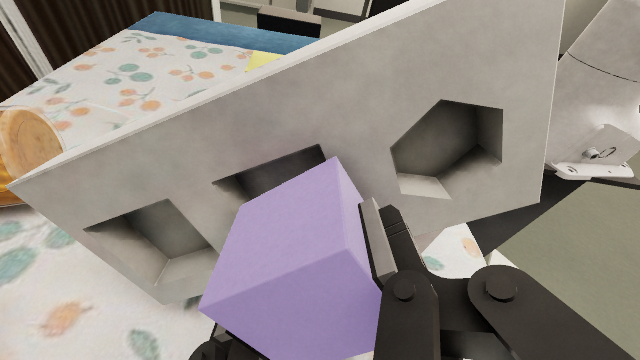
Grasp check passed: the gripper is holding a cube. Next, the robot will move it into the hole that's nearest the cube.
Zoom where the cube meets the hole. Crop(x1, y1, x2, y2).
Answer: crop(150, 20, 490, 360)
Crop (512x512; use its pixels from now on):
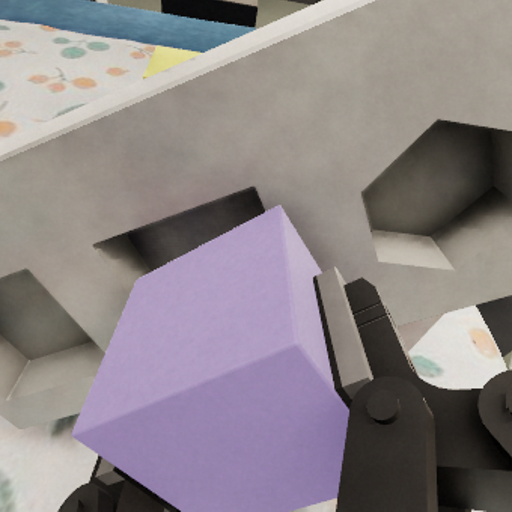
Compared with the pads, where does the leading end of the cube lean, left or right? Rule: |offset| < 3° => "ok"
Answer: ok
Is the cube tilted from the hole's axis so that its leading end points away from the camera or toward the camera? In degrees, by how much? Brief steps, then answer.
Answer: If it were straight, the cube would be seen about 43° from end-on
It's seen about 41° from end-on
Its rear end leans 43 - 41 = 2° toward the camera, so its leading end points away from the camera
=> away, 2°
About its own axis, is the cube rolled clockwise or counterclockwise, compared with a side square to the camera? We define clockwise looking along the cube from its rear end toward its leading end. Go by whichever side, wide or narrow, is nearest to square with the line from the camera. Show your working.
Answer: Across its leading end, its midline runs from (184, 330) to (319, 268)
Square to the camera, that would run from (169, 299) to (327, 302)
So it's rolled about 32° counterclockwise
=> counterclockwise
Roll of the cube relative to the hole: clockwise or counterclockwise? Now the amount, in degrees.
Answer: counterclockwise, 9°
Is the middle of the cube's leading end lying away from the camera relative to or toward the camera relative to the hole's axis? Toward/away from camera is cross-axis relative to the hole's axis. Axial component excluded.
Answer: away
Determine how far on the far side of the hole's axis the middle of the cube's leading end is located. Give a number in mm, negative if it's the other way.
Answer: 5.3
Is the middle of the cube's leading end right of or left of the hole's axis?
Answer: right
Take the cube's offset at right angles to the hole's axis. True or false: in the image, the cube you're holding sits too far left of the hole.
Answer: False
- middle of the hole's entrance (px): (208, 281)
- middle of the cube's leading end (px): (248, 301)
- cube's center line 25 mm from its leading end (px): (247, 363)
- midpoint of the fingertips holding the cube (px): (249, 343)
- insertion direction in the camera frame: [-0.03, -0.56, 0.83]
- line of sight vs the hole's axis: 40°
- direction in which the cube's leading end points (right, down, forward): [-0.01, -0.53, 0.85]
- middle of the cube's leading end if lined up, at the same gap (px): (207, 286)
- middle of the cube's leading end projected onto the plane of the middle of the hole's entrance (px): (248, 295)
